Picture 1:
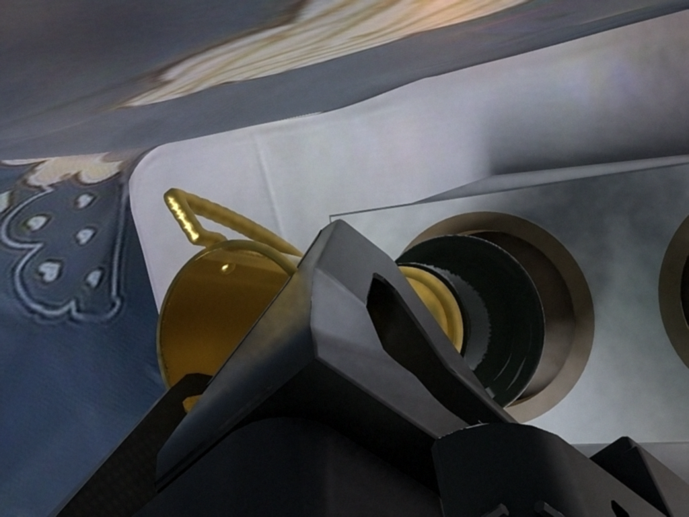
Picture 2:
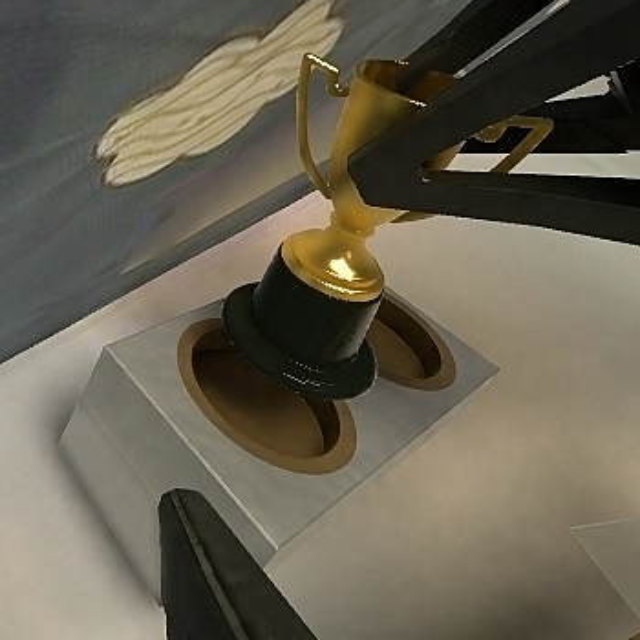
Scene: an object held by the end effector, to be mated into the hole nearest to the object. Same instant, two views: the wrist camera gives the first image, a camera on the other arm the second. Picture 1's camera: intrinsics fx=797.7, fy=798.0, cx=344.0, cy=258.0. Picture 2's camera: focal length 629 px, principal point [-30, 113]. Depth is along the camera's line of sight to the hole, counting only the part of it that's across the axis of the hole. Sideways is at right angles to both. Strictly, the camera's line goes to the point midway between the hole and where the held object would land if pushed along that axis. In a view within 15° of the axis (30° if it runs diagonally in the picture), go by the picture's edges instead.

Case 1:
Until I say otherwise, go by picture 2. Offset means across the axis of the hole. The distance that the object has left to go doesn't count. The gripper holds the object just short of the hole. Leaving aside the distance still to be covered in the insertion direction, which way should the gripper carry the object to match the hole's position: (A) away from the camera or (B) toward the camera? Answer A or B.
A
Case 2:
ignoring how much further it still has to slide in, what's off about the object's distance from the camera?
it's too close
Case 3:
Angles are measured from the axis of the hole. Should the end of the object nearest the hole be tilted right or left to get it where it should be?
left
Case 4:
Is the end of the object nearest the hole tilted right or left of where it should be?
right
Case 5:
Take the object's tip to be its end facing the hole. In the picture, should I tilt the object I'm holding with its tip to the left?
Yes
